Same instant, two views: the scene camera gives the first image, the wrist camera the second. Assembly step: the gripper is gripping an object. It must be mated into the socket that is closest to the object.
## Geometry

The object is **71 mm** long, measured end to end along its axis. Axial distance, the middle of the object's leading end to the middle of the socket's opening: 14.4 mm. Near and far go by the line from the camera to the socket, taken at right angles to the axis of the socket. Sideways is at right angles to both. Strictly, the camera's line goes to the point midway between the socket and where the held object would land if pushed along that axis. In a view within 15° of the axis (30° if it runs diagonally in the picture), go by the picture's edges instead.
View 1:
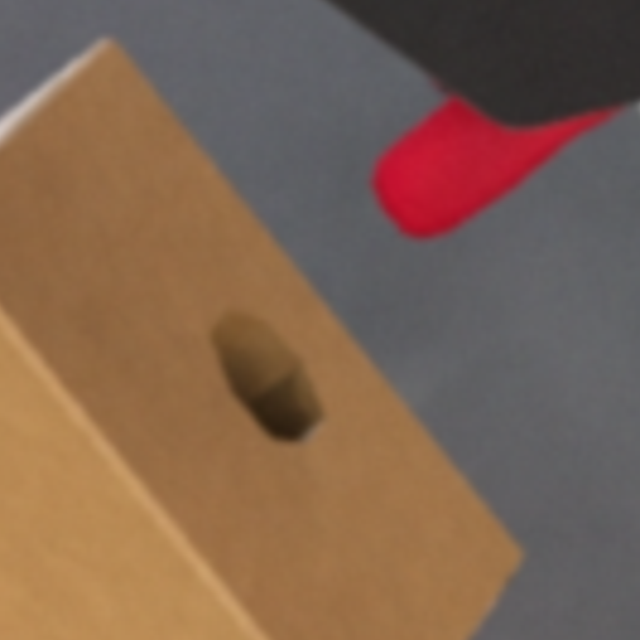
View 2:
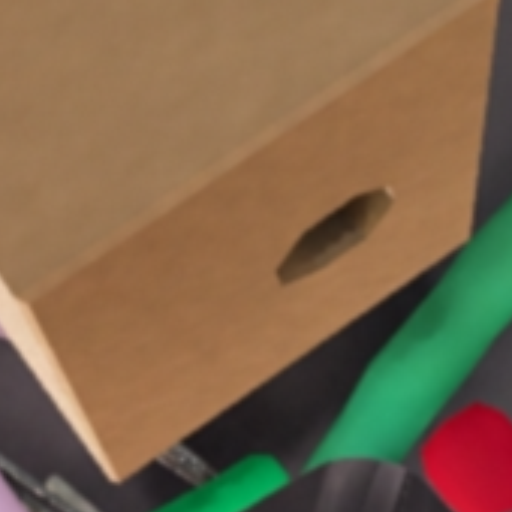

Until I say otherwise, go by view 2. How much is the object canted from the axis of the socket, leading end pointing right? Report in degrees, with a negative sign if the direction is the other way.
-1

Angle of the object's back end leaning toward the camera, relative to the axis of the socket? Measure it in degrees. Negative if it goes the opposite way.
-2

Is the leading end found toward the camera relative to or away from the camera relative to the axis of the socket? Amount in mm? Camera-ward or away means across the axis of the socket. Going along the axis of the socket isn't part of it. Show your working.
View 2: leading end at x=444, y=421, socket at x=335, y=236
View 1: leading end at x=391, y=208, socket at x=268, y=378
Let g be the gap along the axis, d the offset away from view 2's camera, and s the offset to the right in view 2
s ≈ -1.6 mm
In view 2 it looks 12.5 mm out along the axis: 0.96 g + 0.29 d = 12.5
In view 1 it looks -3.7 mm across the axis (down is positive): 0.95 d - 0.31 s = -3.7
Solving: g = 14.4 mm, d = -4.4 mm
=> Toward, 4.4 mm

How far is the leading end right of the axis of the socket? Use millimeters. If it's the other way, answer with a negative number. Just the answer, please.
-1.6

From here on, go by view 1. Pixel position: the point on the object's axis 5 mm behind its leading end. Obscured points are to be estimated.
x=458, y=163

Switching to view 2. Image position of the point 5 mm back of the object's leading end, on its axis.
x=497, y=488

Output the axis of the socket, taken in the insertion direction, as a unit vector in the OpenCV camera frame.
[-0.59, -0.77, 0.25]

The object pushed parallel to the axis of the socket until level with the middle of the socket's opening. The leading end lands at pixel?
x=302, y=235

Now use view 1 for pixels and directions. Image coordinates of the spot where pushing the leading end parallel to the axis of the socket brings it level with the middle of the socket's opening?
x=211, y=339
